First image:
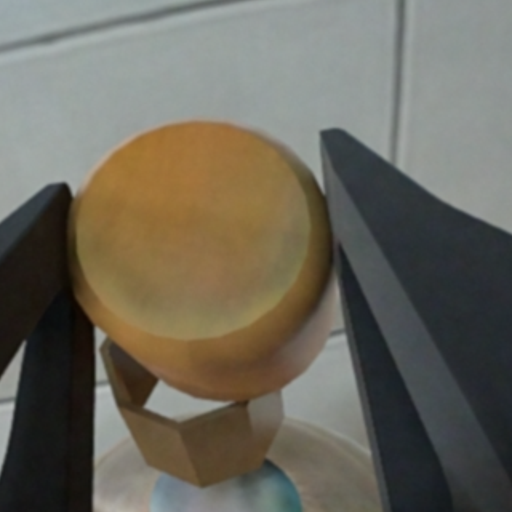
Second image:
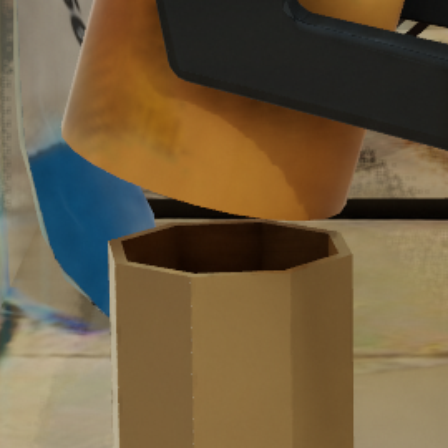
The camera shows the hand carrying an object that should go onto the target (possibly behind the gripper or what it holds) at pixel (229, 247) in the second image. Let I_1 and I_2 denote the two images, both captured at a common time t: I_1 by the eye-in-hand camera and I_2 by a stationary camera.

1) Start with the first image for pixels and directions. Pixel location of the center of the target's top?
(185, 348)

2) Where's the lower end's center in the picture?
(226, 294)

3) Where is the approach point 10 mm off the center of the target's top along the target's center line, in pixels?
(175, 315)

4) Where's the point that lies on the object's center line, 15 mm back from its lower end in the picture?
(215, 262)

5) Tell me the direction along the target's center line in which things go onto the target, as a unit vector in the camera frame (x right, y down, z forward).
[0.09, 0.65, 0.75]

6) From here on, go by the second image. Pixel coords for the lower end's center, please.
(203, 165)

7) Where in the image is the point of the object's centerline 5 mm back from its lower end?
(215, 124)

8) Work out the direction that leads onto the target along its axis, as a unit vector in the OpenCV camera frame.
[0.02, 0.96, 0.29]

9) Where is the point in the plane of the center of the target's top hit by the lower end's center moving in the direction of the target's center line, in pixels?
(204, 230)

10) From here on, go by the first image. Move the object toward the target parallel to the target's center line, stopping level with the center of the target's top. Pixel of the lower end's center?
(231, 321)

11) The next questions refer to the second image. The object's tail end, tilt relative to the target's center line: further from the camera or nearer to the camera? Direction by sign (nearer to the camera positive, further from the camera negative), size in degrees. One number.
4

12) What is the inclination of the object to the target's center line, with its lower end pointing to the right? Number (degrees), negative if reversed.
-16

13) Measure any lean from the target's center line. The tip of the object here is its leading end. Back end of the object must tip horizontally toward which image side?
Left

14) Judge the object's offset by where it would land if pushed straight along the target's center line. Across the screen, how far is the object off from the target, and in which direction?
2.8 mm to the left

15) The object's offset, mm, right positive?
-2.8 mm

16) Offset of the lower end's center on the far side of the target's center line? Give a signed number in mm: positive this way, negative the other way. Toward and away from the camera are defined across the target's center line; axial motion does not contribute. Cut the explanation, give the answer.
8.3

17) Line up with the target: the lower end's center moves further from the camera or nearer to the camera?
nearer
